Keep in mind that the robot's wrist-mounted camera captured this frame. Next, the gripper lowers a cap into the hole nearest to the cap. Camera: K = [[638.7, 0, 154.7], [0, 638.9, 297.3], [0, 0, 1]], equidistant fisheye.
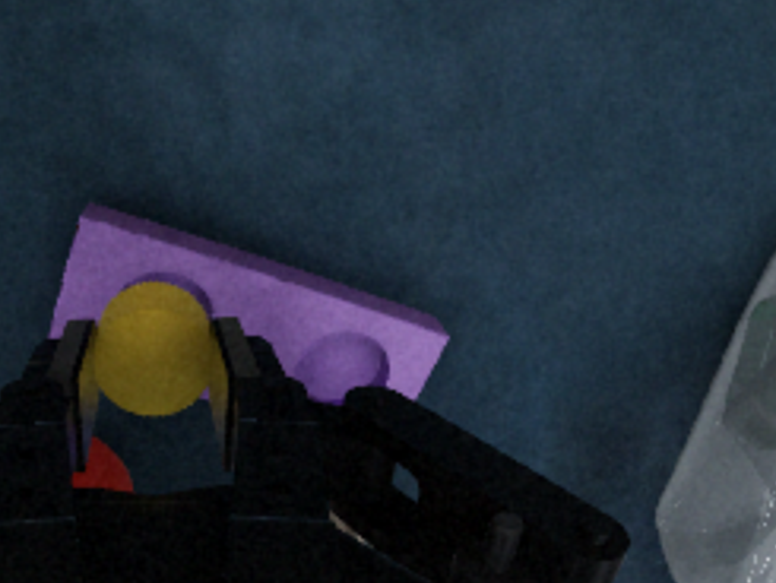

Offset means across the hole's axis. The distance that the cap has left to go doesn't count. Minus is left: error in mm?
-1.8 mm

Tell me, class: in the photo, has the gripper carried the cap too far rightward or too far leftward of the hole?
It has carried it too far leftward.

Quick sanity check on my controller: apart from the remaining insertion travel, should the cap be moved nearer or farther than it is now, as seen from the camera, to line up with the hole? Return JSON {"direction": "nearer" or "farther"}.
{"direction": "farther"}
